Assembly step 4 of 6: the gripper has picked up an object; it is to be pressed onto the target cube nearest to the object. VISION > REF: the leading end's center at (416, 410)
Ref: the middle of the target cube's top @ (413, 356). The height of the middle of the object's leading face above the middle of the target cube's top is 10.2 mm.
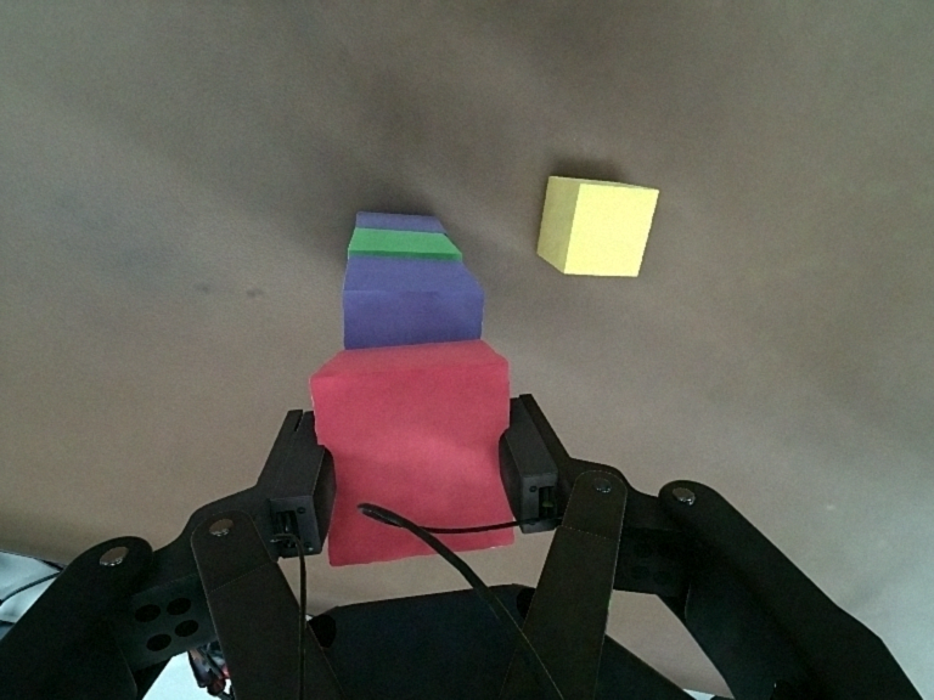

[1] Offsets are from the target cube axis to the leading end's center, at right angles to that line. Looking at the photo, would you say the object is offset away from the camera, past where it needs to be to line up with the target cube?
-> Yes

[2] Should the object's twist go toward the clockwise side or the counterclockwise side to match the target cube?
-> clockwise

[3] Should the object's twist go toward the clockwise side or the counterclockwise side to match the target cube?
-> clockwise

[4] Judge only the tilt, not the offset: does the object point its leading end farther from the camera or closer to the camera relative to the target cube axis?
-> Farther

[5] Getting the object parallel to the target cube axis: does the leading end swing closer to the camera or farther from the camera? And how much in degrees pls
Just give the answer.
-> Closer, 17 degrees

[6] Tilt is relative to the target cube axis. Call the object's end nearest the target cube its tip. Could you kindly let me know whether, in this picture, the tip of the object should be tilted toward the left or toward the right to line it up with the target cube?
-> The tip should be tilted toward the left.

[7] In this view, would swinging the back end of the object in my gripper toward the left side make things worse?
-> Yes

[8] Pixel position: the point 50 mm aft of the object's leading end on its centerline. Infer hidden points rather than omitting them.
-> (418, 456)

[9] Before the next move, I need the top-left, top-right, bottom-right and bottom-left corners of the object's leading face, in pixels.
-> (339, 348), (481, 339), (487, 467), (352, 481)

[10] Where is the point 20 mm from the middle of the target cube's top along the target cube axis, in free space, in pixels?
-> (417, 378)

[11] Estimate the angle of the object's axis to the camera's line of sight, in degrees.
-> 17 degrees

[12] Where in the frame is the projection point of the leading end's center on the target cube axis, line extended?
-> (415, 367)

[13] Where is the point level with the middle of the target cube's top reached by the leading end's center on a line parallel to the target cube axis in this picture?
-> (414, 398)

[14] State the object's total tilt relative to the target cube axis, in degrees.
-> 17 degrees
